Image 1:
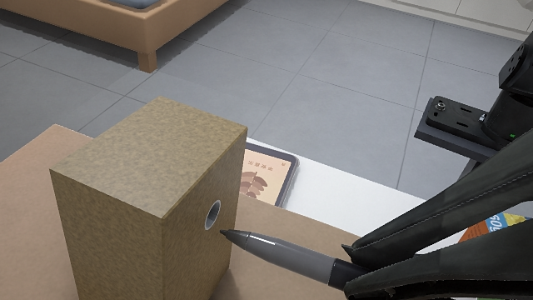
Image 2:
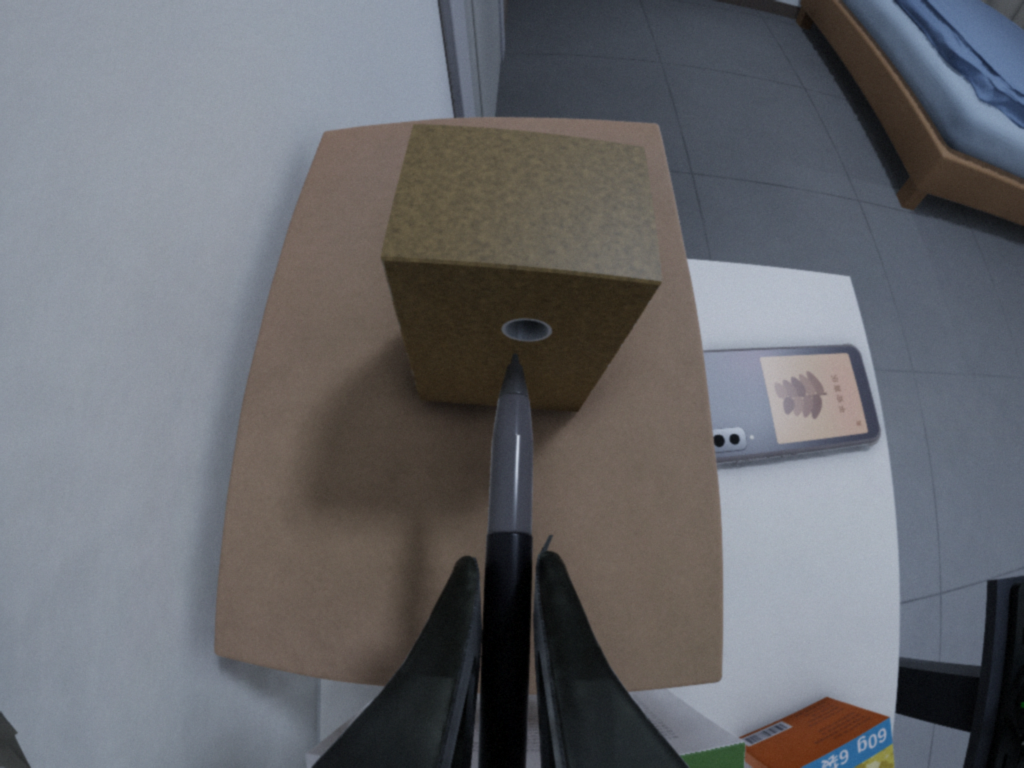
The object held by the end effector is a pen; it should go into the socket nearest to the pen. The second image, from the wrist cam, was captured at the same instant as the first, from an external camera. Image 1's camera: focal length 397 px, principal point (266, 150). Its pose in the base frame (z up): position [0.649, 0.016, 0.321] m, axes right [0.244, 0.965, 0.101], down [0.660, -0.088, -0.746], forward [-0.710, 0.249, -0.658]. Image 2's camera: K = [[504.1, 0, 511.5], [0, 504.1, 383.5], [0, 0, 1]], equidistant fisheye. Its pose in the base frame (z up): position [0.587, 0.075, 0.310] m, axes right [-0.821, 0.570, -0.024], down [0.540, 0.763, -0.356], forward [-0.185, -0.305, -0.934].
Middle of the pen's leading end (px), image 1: (219, 230)
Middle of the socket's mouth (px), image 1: (212, 214)
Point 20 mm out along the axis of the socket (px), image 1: (261, 235)
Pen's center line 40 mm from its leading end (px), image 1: (323, 268)
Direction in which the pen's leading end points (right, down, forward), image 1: [-0.93, -0.27, 0.26]
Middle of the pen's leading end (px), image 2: (515, 353)
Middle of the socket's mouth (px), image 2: (526, 330)
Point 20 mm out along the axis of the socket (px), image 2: (522, 411)
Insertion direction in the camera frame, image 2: [0.05, -0.93, 0.35]
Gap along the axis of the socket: 4.3 mm
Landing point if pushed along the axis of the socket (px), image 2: (516, 337)
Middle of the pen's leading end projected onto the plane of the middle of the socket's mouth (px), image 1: (209, 226)
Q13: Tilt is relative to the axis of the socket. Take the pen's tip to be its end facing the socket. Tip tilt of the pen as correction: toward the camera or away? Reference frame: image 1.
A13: As correction, the tip should be tilted 2° toward the camera.
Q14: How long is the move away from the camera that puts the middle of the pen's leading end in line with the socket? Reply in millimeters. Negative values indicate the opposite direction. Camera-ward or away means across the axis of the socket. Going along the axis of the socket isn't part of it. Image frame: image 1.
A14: -1.8
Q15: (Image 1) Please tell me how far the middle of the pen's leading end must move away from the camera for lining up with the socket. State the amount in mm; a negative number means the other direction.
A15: -1.8
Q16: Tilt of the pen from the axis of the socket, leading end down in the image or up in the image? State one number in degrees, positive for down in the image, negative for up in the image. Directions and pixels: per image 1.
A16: +3
